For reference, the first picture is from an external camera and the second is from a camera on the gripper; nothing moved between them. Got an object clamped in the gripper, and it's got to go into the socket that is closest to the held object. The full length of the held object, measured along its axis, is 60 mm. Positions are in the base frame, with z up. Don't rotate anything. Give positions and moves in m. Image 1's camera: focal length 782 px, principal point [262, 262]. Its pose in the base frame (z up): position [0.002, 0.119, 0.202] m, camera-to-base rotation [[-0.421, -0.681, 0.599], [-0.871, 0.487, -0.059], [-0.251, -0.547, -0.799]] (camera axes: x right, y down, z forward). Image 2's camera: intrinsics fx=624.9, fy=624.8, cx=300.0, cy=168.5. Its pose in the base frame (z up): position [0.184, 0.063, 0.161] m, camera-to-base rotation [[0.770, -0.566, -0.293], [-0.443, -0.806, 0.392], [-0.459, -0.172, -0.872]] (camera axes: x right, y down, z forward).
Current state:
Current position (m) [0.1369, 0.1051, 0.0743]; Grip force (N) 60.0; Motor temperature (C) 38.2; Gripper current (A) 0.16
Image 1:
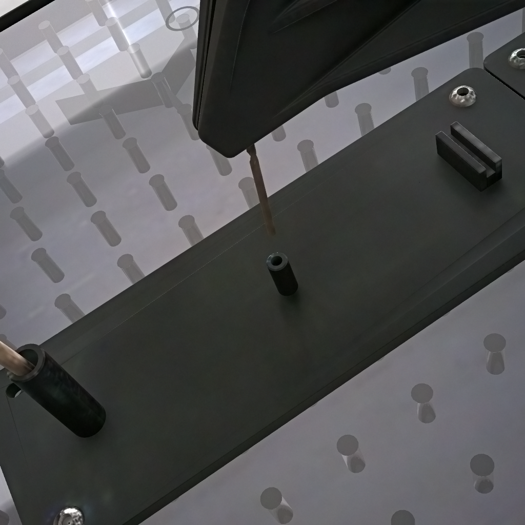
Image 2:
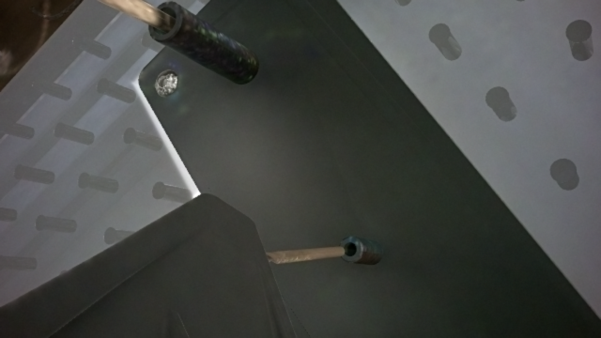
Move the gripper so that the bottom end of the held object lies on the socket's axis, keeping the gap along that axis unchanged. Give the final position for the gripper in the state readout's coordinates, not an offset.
[0.1356, 0.1072, 0.0743]
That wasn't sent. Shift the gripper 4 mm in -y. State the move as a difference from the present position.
[0.0000, -0.0040, 0.0000]
